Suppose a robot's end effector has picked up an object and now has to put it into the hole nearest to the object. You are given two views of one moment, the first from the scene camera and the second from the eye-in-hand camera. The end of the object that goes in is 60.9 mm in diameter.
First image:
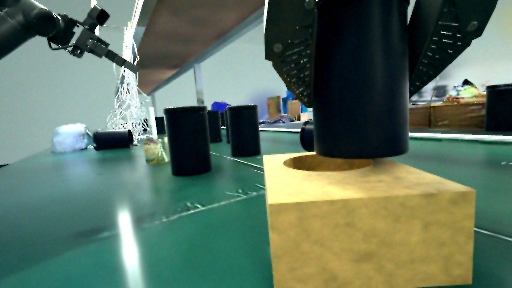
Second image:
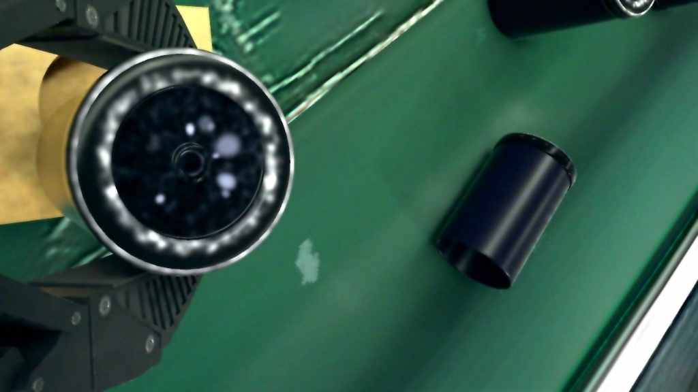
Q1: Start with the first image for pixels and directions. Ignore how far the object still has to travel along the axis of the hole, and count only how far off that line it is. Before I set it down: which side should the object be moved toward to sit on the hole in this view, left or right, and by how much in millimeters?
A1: Left, 22.7 millimeters
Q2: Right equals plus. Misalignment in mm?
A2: 22.7 mm
